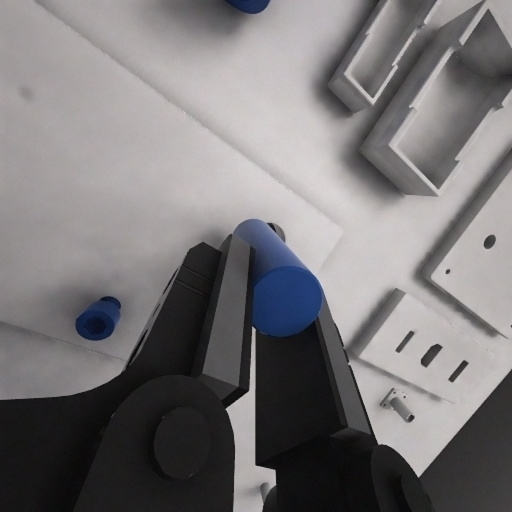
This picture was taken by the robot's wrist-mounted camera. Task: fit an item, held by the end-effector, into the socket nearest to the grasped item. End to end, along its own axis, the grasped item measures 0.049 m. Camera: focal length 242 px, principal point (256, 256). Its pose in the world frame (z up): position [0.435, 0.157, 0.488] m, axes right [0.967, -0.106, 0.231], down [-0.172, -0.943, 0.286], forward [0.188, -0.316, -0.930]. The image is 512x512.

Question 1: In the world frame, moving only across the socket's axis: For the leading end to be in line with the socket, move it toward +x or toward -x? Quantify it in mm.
9.3 mm +x
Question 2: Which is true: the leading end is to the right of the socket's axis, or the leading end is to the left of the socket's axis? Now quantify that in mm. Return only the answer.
9.9 mm left
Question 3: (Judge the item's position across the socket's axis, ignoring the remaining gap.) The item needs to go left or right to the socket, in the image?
Right
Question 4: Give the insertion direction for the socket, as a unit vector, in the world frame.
[0.00, 0.00, -1.00]
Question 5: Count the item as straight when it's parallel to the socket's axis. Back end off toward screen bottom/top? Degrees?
Toward screen bottom, 2°
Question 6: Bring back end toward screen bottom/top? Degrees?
Toward screen top, 2°
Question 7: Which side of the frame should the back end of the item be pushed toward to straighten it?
Right
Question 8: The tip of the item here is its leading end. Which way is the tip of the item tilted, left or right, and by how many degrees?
Right, 5 degrees
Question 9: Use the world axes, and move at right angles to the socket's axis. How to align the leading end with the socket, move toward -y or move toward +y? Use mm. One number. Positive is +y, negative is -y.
-5.9
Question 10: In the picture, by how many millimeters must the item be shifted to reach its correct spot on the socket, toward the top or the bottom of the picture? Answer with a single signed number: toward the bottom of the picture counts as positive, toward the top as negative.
+4.8 mm
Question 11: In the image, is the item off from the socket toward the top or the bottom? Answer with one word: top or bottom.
top
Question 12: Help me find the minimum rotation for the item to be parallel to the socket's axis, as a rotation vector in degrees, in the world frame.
[-2, 5, 0]
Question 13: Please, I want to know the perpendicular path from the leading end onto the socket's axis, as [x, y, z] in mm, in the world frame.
[9.3, -5.9, 0.0]
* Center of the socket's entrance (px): (267, 241)
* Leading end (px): (252, 239)
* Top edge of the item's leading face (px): (252, 218)
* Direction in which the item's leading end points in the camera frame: [-0.14, -0.33, 0.93]
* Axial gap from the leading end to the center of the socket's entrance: 13.9 mm
